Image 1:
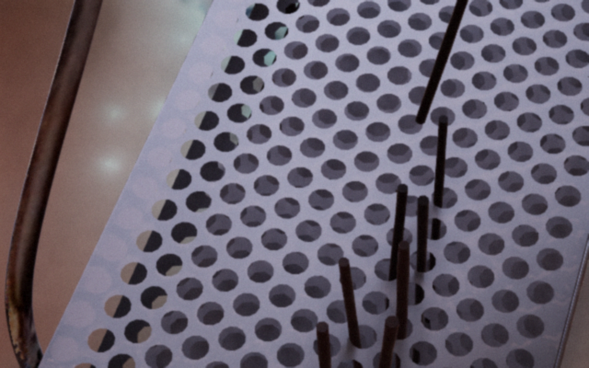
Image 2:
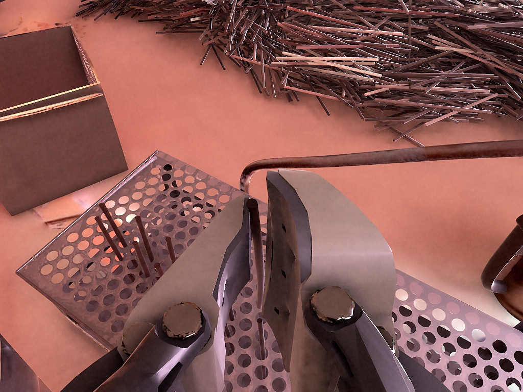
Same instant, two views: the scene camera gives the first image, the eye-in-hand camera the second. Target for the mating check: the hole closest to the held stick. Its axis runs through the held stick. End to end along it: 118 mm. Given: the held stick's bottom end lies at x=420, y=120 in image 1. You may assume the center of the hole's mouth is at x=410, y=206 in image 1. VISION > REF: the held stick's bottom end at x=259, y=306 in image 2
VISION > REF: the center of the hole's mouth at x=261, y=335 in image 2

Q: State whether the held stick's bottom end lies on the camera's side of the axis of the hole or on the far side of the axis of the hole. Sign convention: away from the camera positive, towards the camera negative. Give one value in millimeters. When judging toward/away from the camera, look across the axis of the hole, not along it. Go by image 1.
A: 0

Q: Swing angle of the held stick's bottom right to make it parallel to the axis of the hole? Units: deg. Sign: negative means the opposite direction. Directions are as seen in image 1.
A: +11

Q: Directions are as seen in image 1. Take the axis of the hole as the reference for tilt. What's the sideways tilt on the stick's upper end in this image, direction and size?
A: Right, 11°

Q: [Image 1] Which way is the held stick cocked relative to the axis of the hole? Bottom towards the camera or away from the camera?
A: towards

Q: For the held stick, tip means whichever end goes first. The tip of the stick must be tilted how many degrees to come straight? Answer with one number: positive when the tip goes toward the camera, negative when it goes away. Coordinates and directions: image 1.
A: -5°
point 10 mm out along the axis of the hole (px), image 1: x=411, y=188
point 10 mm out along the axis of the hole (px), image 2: x=261, y=328
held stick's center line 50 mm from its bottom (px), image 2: x=257, y=277
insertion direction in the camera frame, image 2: [0.02, 0.64, 0.77]
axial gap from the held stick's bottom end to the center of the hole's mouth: 44 mm
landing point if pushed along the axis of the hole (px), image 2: x=261, y=337
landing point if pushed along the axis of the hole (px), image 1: x=415, y=205
